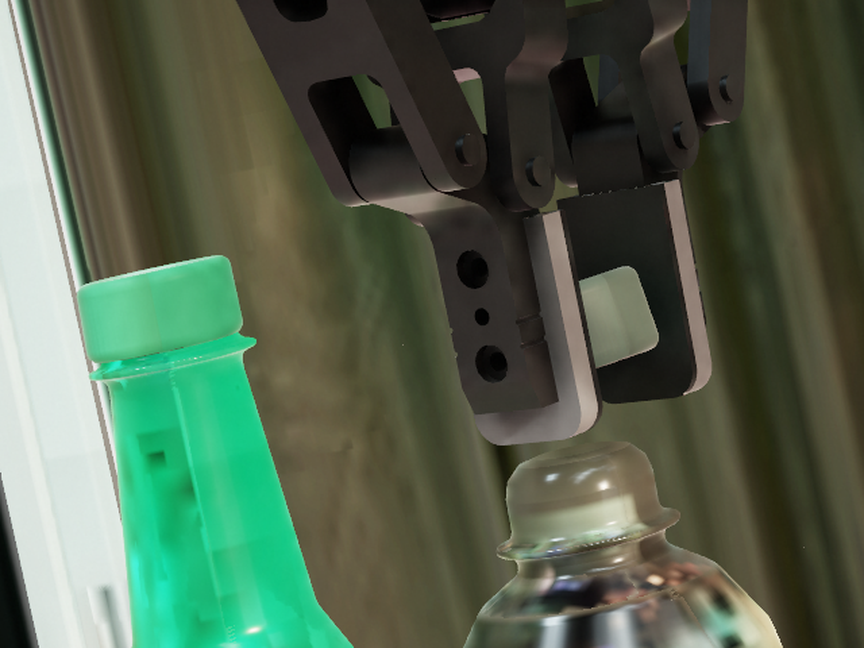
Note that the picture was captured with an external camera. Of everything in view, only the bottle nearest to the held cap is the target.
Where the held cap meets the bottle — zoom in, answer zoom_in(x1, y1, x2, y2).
zoom_in(490, 290, 760, 560)
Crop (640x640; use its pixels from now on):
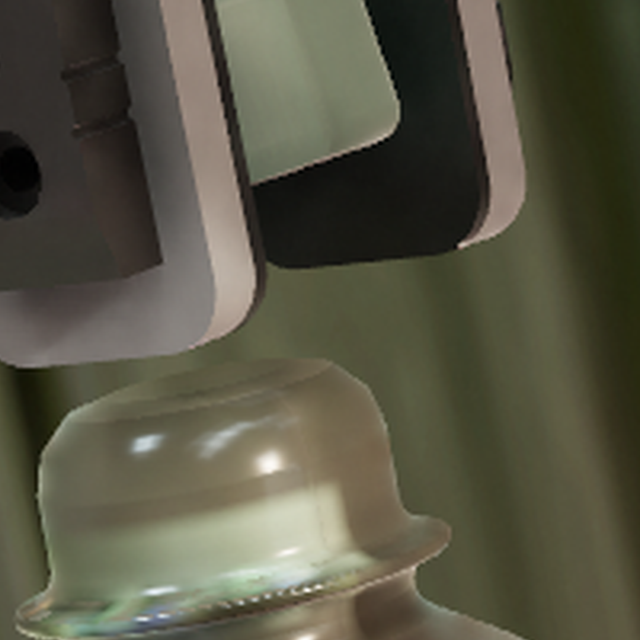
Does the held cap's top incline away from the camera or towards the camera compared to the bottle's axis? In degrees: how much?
5 degrees away
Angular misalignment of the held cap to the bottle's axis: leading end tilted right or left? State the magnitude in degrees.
7 degrees right
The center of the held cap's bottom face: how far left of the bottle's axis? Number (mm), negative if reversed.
-4.1
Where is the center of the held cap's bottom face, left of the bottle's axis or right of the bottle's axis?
right
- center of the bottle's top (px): (196, 380)
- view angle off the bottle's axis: 83 degrees
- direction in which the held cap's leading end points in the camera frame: [0.33, 0.94, -0.02]
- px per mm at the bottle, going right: 13.7
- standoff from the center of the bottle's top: 12.8 mm
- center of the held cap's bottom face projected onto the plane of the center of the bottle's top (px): (251, 367)
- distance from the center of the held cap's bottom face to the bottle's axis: 4.2 mm
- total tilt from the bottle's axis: 9 degrees
